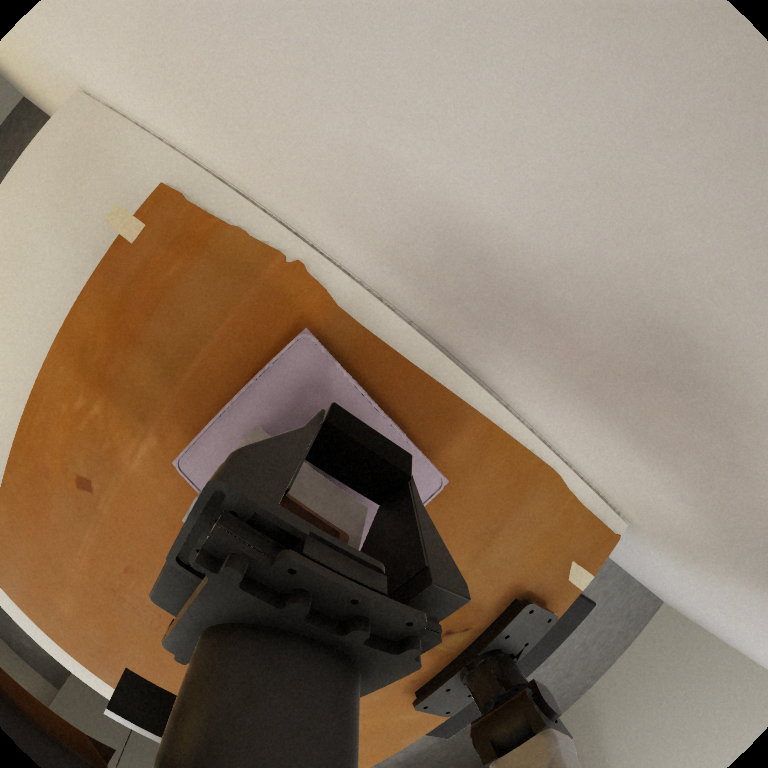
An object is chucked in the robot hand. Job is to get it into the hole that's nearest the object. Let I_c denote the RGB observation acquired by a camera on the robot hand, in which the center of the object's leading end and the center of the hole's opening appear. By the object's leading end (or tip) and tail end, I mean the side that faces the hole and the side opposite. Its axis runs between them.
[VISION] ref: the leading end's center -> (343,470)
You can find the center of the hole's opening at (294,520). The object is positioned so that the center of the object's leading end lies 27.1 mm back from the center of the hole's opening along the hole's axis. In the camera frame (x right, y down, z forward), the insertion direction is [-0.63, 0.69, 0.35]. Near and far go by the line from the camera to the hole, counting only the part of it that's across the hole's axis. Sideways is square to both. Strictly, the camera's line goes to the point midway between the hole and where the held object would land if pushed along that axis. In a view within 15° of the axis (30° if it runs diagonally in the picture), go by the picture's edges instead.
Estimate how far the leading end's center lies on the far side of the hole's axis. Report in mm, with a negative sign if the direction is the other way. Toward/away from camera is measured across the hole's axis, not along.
23.8

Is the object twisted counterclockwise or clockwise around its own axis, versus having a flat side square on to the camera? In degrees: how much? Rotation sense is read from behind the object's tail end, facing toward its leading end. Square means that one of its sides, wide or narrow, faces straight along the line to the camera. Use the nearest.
counterclockwise, 19°

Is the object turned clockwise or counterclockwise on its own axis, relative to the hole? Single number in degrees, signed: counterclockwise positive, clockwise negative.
4

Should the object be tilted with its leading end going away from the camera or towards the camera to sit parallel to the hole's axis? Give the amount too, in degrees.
towards, 3°

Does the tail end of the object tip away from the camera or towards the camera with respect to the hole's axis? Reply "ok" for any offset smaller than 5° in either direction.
ok

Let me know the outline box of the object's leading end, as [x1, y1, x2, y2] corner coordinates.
[296, 432, 383, 507]

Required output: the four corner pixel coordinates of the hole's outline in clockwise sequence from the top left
(260,476), (340,533), (331,563), (242,503)

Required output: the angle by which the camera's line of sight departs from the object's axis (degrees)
51°

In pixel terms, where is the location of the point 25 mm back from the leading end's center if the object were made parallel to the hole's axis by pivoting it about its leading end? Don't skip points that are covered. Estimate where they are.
(373,440)
